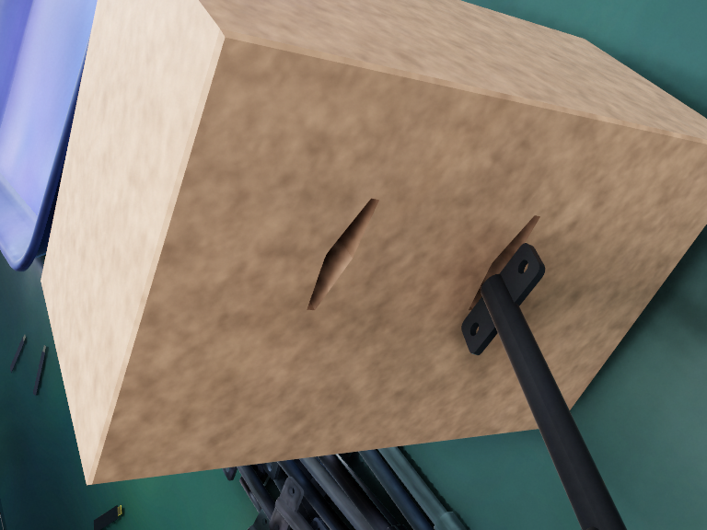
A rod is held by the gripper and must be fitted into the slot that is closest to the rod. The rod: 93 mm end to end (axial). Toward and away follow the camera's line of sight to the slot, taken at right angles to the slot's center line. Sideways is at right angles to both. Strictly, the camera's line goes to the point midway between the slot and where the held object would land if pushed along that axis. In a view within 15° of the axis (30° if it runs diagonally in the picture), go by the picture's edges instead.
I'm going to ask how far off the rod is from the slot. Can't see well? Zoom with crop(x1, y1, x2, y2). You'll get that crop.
crop(287, 110, 707, 530)
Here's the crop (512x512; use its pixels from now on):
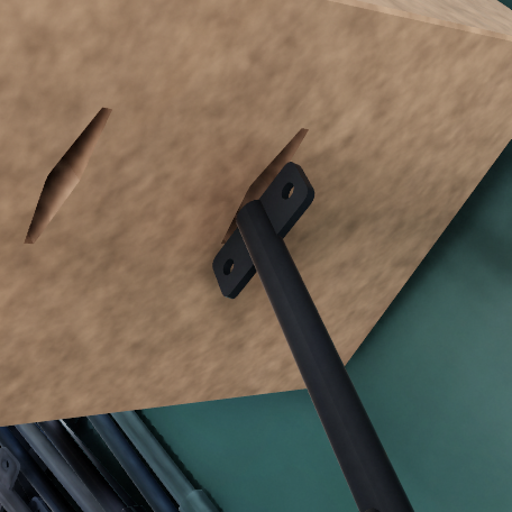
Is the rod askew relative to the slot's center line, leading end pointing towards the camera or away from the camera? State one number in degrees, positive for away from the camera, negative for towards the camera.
16
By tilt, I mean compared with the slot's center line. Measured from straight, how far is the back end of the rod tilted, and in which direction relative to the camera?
16°, toward the camera
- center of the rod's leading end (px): (250, 212)
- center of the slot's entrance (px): (261, 188)
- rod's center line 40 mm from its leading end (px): (369, 475)
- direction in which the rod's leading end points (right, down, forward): [-0.12, -0.58, 0.81]
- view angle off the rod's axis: 41°
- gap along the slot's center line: 2 mm
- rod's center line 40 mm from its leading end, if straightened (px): (474, 471)
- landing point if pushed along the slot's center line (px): (241, 202)
